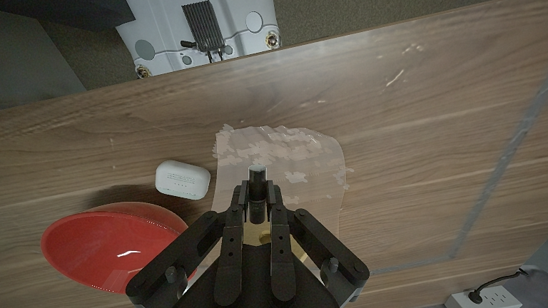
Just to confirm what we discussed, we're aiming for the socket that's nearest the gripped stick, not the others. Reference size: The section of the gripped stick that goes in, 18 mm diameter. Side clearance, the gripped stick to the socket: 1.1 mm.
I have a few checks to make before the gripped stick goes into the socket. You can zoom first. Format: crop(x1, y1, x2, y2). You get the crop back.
crop(200, 140, 330, 270)
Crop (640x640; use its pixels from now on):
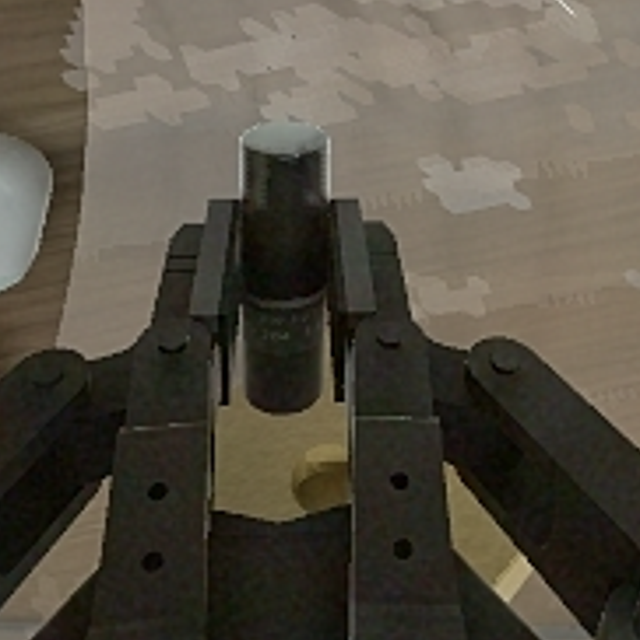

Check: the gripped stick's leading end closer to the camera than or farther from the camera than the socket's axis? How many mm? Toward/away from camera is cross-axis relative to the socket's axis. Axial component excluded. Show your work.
Leading end at (283, 389), socket at (331, 480)
Gap along the axis ≈ 31.8 mm
Pushed straight in, it lands at (280, 481)
Its miss has a component of 2.2 px closer to the camera
Scale that way ≈ 3.77 px/mm
Offset = 2.2 / 3.77 = 0.6 mm
So: Closer, 0.6 mm

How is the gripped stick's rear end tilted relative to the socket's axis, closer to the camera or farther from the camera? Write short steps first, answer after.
If it were straight, the gripped stick would be seen about 41° from end-on
It's seen about 50° from end-on
Its rear end leans 50 - 41 = 9° farther from the camera, so its leading end points closer to the camera
So: Farther

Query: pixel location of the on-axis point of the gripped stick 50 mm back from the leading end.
(284, 188)

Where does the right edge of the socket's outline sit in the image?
(373, 482)

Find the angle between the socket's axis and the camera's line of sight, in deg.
35 degrees

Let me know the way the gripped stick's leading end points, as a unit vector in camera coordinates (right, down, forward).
[-0.04, 0.95, 0.30]
